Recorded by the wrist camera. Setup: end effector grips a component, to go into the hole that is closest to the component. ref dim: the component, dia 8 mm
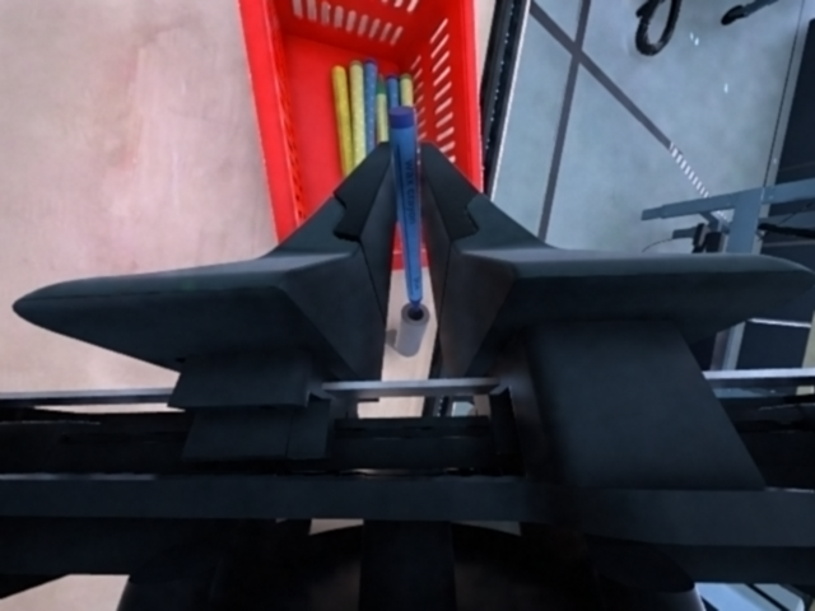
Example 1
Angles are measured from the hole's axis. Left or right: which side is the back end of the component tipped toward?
Left
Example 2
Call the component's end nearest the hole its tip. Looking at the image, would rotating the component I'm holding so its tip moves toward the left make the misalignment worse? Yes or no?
No
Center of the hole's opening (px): (415, 313)
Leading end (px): (416, 310)
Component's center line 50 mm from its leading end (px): (410, 237)
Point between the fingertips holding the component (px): (404, 156)
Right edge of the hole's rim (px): (423, 315)
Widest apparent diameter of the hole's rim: 17 px
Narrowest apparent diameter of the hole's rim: 14 px
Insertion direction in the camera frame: [-0.11, 0.58, 0.81]
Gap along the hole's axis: 3 mm
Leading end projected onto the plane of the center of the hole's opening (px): (415, 313)
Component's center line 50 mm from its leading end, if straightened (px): (434, 238)
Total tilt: 11 deg
